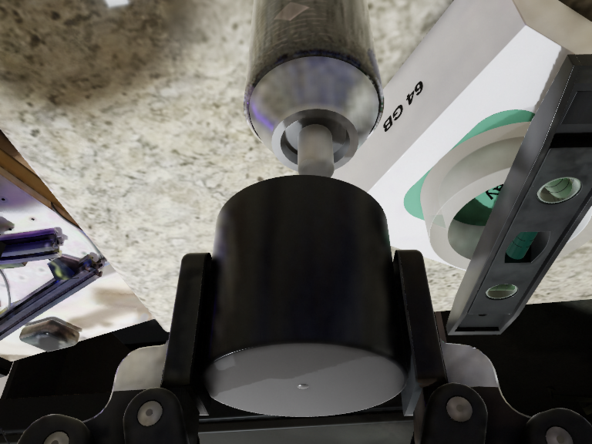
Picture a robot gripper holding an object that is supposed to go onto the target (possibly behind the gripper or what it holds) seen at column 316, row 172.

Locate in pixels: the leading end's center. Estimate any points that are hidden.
(301, 232)
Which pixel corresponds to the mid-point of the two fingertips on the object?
(301, 261)
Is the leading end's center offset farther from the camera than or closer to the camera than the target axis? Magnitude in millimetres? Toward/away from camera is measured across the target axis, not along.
2 mm farther
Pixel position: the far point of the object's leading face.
(303, 277)
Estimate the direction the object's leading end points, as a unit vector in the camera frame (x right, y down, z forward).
[0.00, -0.79, 0.61]
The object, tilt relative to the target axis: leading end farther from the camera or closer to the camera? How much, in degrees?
1° closer
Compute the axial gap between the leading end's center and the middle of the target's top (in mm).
23
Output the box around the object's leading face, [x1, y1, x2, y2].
[216, 174, 387, 277]
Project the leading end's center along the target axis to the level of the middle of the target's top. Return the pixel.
(300, 177)
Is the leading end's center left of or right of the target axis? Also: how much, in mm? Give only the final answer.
5 mm left
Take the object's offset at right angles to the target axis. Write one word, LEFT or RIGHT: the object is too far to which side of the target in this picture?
LEFT
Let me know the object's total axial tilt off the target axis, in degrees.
1
